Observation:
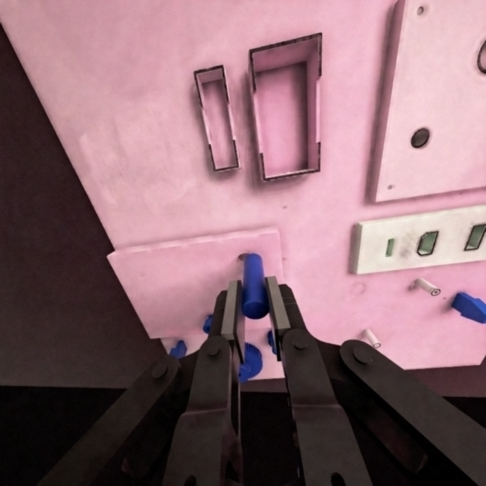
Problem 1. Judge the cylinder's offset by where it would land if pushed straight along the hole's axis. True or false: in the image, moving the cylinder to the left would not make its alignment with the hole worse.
True
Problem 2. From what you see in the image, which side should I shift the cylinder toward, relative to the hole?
The left
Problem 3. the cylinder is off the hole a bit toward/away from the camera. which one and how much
toward, 4.9 mm
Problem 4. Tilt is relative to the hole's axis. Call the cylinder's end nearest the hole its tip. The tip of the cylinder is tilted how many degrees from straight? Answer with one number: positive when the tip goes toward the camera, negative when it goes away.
+5°
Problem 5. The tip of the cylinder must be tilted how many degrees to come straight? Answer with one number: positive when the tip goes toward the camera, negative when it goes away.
-5°
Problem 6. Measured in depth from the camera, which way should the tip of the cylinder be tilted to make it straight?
Away from the camera
